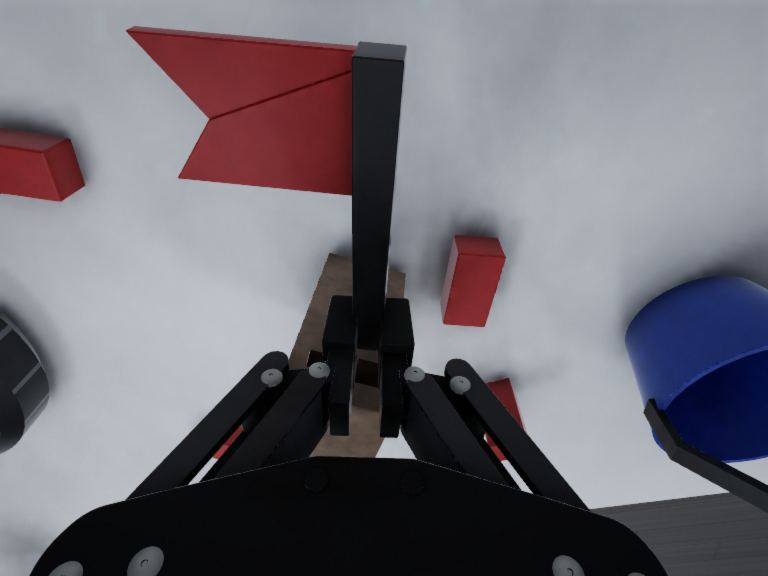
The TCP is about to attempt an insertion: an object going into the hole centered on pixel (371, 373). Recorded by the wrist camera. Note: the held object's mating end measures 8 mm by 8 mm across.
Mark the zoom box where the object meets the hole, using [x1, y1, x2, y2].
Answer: [230, 220, 430, 420]
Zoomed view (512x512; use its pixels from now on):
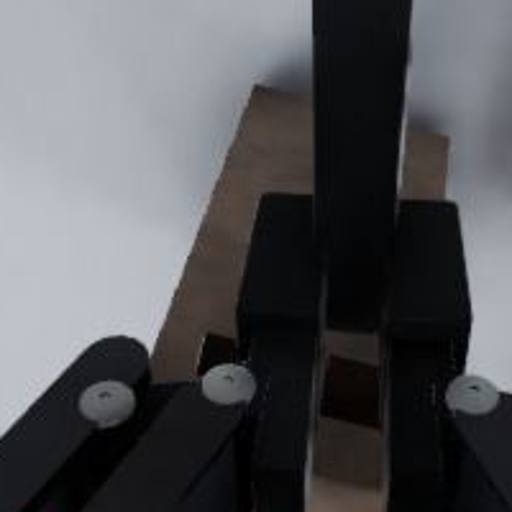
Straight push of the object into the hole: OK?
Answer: Not yet. Tilt the object's rear end 10° right and 11° to the far side, pivoting on its leading end. Shift the object 4 mm right and 7 mm to the far side. Then push it straight in.
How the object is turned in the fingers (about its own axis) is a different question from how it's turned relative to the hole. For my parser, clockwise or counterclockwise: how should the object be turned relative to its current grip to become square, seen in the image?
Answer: counterclockwise
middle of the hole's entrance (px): [362, 393]
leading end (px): [353, 313]
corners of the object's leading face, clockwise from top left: [329, 287], [384, 294], [378, 340], [321, 333]
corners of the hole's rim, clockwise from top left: [329, 354], [404, 373], [397, 434], [318, 414]
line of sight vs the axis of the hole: 42°
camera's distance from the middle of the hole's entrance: 13.6 cm
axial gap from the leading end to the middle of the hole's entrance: 19 mm
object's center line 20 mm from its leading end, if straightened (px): [399, 180]
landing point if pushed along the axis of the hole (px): [317, 419]
